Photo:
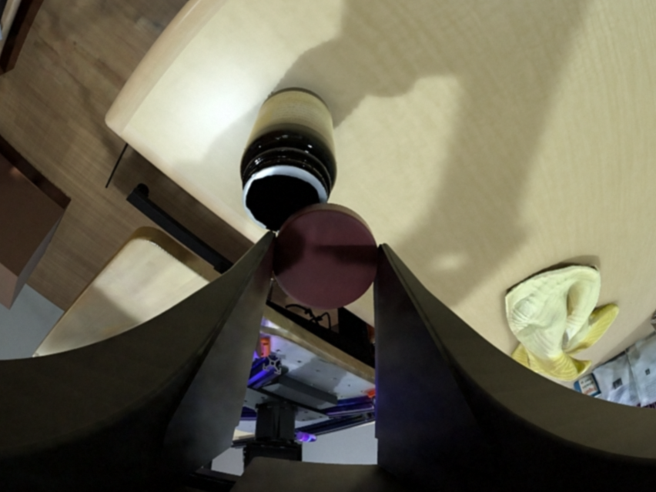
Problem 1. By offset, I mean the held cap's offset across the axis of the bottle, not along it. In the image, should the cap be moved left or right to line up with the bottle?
Left

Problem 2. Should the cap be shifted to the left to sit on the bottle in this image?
Yes

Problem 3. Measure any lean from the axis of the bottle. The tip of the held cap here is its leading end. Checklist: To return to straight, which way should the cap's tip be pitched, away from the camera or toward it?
The tip should be pitched 27.0° toward the camera.

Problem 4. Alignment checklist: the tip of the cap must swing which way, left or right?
left

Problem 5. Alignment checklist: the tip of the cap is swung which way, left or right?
right

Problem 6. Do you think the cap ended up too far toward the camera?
No
